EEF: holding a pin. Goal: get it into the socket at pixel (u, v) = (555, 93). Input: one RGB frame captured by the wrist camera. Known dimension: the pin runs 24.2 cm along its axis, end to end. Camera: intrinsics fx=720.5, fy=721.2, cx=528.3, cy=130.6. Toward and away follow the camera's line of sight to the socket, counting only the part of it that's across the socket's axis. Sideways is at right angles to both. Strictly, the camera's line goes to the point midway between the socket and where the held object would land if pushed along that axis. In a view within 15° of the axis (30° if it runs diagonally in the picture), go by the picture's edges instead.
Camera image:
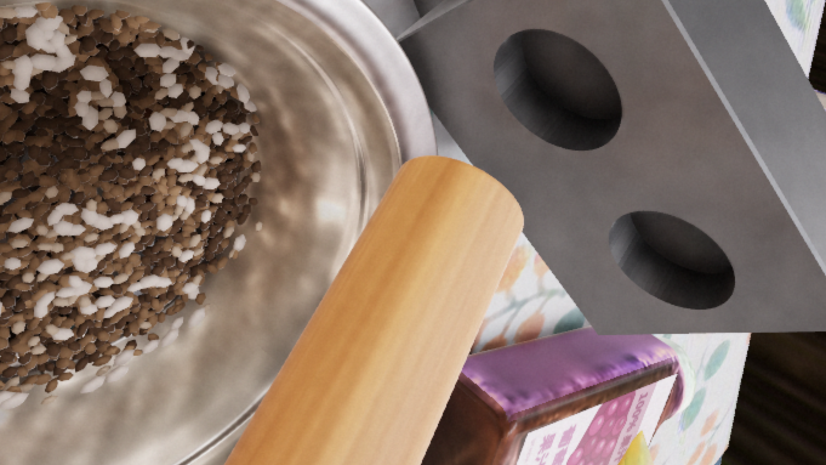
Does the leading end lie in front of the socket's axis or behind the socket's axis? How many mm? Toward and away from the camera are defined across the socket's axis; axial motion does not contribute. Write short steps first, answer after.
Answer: Leading end at [462, 197], socket at [555, 93]
Gap along the axis ≈ 20.1 mm
Pushed straight in, it lands at [514, 137]
Its miss has a component of 60.4 px away from the viewer
Scale that way ≈ 3.22 px/mm
Offset = 60.4 / 3.22 = 18.8 mm
Answer: behind, 18.8 mm
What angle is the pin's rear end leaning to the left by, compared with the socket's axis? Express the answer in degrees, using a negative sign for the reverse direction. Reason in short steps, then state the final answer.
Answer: Leading end at [462, 197]
50 mm back along its center line: [333, 448]
If it were straight, that would be at [277, 408]
The difference has a component of 69.2 px to the right
At about 6.54 px/mm, that's 69.2 / 6.54 = 10.6 mm
Its rear end leans asin(10.6 / 50) = 12° that way, so its leading end points to the left
Answer: -12
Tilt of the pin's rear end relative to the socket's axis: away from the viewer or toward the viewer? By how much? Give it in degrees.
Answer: away, 1°
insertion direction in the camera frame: [0.50, -0.58, 0.64]
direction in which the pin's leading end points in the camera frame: [0.34, -0.72, 0.61]
